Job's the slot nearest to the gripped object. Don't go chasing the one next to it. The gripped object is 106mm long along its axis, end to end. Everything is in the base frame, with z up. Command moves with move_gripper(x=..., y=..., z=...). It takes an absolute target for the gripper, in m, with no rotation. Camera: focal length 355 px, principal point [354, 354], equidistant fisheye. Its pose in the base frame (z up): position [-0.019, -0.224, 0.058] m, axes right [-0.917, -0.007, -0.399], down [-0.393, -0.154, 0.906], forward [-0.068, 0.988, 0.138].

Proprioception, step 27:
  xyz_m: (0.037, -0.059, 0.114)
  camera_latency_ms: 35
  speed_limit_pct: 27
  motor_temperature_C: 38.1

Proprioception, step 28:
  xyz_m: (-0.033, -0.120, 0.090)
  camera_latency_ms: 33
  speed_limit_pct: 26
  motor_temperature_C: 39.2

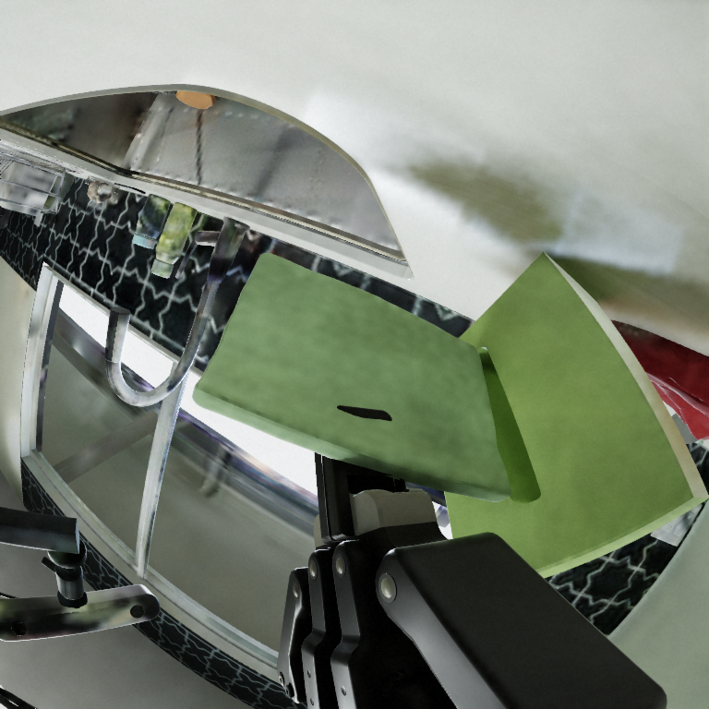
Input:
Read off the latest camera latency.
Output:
33 ms

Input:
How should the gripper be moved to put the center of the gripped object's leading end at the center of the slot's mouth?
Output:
move_gripper(x=-0.039, y=-0.117, z=0.089)
